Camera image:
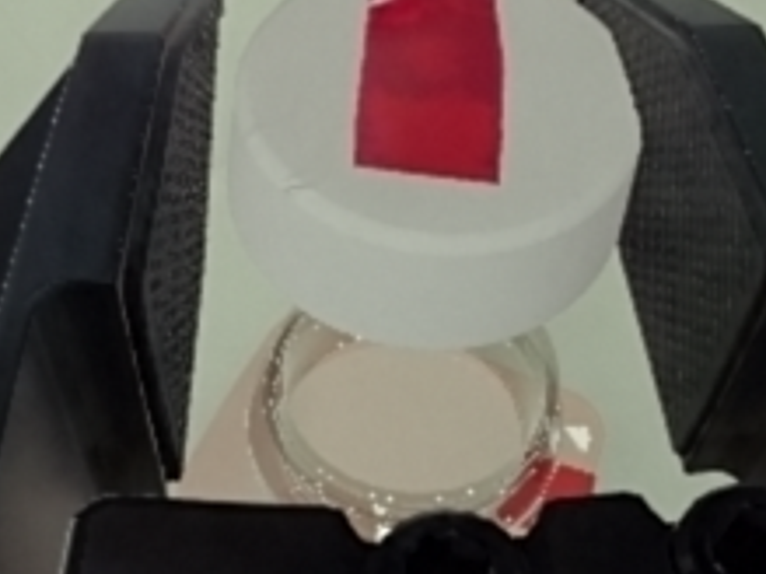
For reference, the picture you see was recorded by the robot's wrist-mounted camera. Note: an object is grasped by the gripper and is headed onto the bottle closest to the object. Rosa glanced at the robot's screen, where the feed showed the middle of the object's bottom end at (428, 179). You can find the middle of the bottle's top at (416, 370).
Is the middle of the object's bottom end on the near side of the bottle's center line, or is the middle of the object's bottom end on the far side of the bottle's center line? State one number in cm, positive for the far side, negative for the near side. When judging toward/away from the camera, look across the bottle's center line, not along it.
0.5

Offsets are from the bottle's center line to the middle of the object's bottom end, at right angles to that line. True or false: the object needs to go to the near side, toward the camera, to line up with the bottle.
True

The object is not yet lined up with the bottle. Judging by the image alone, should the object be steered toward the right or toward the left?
Toward the right

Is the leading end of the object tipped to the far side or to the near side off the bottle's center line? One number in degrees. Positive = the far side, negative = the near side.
0.5
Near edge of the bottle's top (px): (392, 501)
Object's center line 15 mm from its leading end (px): (443, 74)
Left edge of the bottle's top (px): (271, 344)
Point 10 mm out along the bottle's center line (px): (424, 327)

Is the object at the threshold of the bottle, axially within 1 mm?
No
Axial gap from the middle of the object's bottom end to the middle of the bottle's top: 3.0 cm
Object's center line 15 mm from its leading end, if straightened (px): (443, 73)
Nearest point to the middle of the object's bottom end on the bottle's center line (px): (444, 221)
